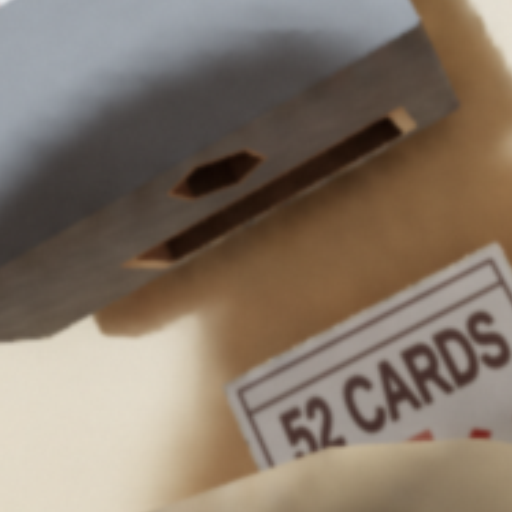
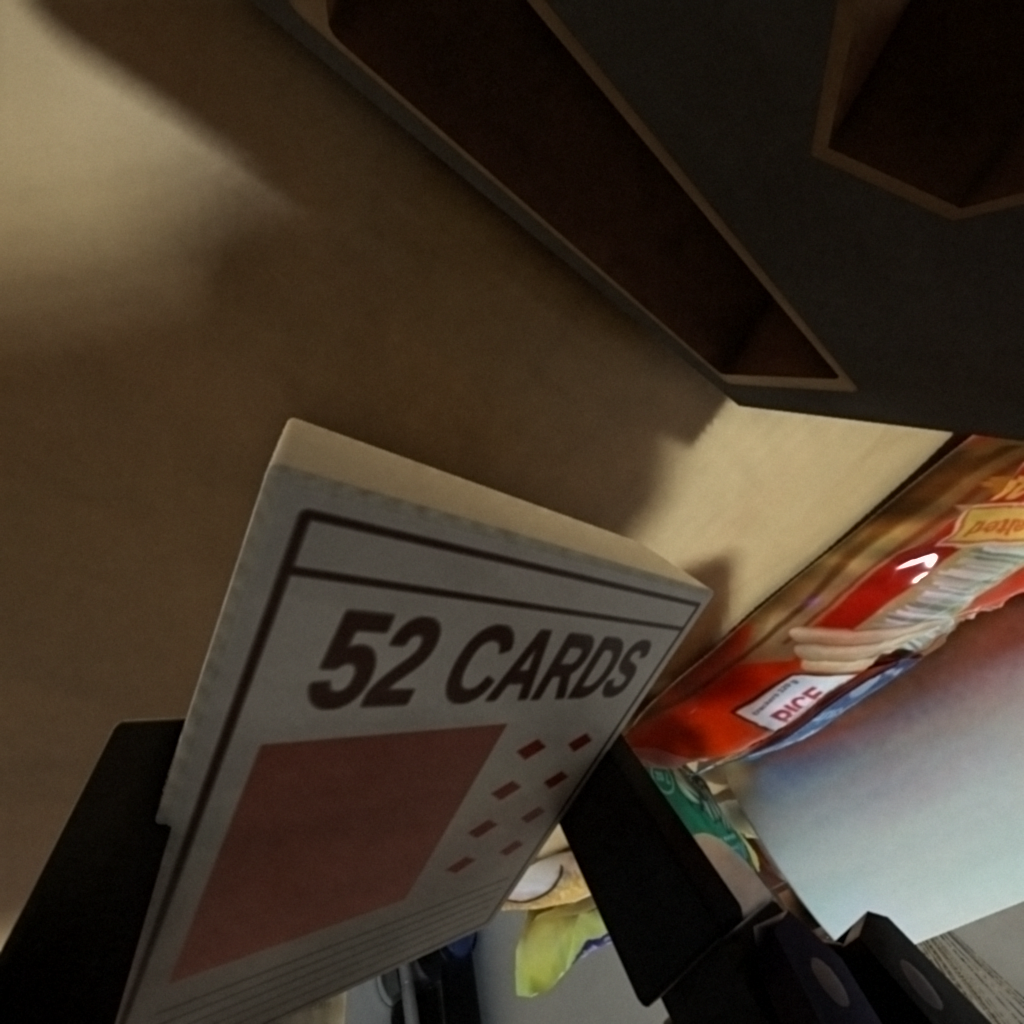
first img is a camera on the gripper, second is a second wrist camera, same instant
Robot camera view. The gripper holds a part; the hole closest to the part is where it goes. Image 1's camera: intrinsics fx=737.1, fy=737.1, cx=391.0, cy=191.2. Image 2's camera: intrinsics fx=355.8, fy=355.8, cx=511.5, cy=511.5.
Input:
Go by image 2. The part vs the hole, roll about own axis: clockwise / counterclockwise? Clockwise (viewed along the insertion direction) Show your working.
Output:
Across its leading end, its midline runs from (280, 433) to (674, 564)
Matched to the hole, that would run from (286, 426) to (688, 574)
So it's rolled about 6° clockwise
Answer: clockwise
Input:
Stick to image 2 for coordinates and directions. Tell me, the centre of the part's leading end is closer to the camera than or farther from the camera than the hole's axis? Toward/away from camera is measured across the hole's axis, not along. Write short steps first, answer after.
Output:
Image 2: leading end at (549, 522), hole at (631, 237)
Image 1: leading end at (364, 313), hole at (273, 194)
Let g be the gap along the axis, d the offset away from image 2's camera, and s the offset to the right in image 2
s ≈ 6.8 mm
In image 2 it looks 31.2 mm out along the axis: 0.88 g + 0.48 d - 0.03 s = 31.2
In image 1 it looks 6.6 mm across the axis (right is positive): 0.72 d + 0.69 s = 6.6
Solving: g = 34.2 mm, d = 2.7 mm
Answer: farther
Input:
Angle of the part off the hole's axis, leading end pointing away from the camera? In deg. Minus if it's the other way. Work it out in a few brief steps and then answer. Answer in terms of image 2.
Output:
If it were straight, the part would be seen about 100° from end-on
It's seen about 101° from end-on
Its tail end leans 101 - 100 = 1° farther from the camera, so its leading end points closer to the camera
Answer: -1
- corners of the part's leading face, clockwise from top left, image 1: (219, 385), (497, 240), (494, 248), (246, 378)
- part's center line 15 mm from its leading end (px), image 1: (395, 376)
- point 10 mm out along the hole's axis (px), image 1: (291, 232)
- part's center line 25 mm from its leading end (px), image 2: (475, 663)
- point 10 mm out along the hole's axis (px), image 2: (590, 324)
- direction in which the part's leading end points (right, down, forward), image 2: [0.44, -0.87, -0.21]
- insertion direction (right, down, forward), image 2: [0.43, -0.88, -0.20]
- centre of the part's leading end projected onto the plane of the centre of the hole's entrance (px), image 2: (678, 274)
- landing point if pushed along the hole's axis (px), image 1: (298, 178)
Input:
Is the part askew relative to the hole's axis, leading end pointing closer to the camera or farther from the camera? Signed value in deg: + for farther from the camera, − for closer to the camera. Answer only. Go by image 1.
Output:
-1
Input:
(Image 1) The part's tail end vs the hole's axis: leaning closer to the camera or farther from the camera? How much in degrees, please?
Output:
1 deg farther
